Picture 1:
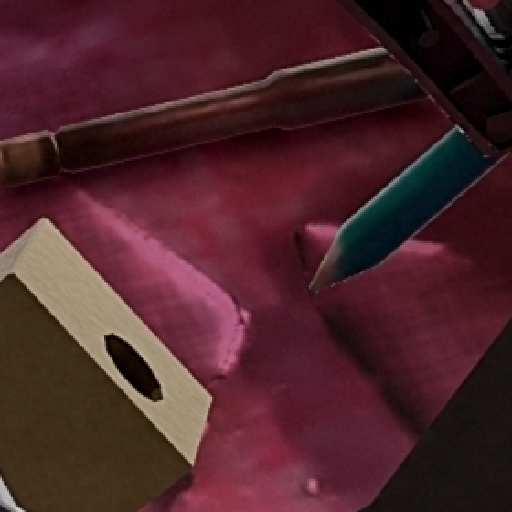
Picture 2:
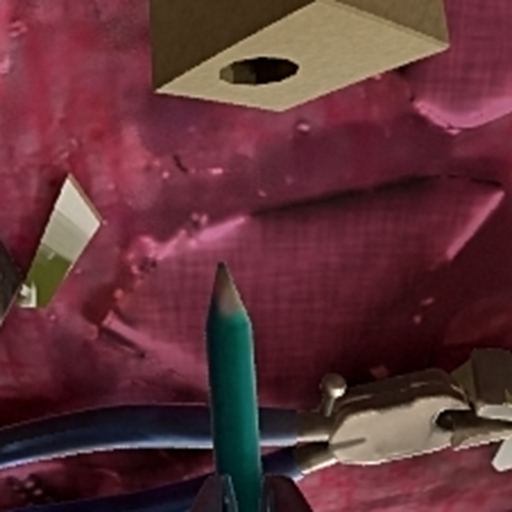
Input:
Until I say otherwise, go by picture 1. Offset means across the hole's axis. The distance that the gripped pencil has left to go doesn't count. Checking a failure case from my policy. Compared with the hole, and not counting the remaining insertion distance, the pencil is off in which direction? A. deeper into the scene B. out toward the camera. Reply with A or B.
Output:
B
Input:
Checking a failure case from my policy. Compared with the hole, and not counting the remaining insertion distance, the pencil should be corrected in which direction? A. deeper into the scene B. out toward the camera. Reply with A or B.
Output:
A
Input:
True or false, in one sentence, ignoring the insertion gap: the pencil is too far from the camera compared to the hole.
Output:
False, it is not too far from the camera.
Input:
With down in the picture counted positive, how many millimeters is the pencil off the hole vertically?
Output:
7 mm
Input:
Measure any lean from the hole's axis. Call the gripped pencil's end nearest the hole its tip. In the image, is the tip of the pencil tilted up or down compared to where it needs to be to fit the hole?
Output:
down
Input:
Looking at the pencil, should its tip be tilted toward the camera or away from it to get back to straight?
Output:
toward
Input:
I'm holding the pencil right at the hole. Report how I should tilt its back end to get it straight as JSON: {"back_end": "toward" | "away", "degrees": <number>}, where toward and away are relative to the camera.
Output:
{"back_end": "away", "degrees": 3}
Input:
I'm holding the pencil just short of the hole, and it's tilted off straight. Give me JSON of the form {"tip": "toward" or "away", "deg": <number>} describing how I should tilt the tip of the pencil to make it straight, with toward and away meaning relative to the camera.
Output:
{"tip": "toward", "deg": 3}
